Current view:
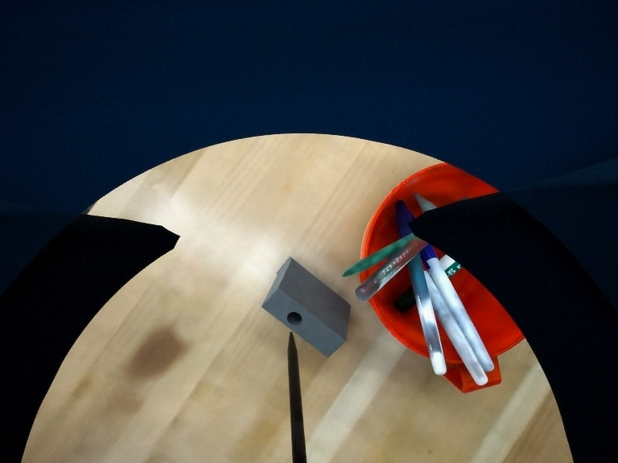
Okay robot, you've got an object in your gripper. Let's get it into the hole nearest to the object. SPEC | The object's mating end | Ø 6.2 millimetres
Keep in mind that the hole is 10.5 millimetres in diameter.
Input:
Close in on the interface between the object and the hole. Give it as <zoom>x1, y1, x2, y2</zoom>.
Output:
<zoom>240, 280, 340, 380</zoom>
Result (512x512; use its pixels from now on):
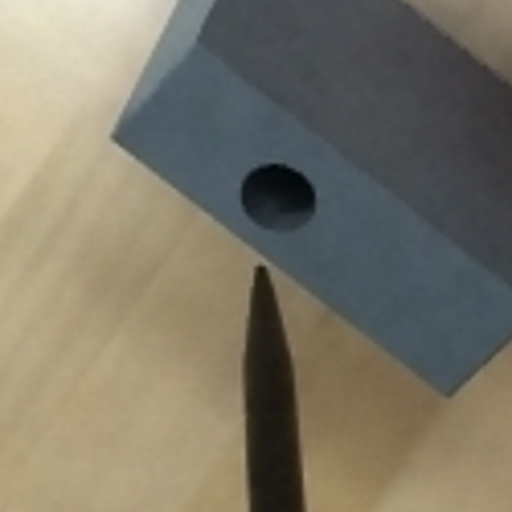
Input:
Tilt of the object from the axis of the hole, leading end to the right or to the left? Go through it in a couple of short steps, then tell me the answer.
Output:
Leading end at [261, 269]
30 mm back along its center line: [271, 419]
If it were straight, that would be at [210, 419]
The difference has a component of 57.9 px to the right
At about 8.86 px/mm, that's 57.9 / 8.86 = 6.5 mm
Its tail end leans asin(6.5 / 30) = 13° that way, so its leading end points to the left
=> Left
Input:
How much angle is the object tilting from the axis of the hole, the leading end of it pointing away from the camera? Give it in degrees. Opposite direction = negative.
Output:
4
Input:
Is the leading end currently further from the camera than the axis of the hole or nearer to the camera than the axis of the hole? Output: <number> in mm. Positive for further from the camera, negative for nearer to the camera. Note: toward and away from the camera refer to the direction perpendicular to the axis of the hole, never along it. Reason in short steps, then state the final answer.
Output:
Leading end at [261, 269], hole at [278, 198]
Gap along the axis ≈ 21.3 mm
Pushed straight in, it lands at [291, 180]
Its miss has a component of 21.2 px nearer to the camera
Scale that way ≈ 6.32 px/mm
Offset = 21.2 / 6.32 = 3.4 mm
=> -3.4
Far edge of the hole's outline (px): [267, 229]
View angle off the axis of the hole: 34°
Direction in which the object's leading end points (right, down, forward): [-0.08, -0.35, 0.93]
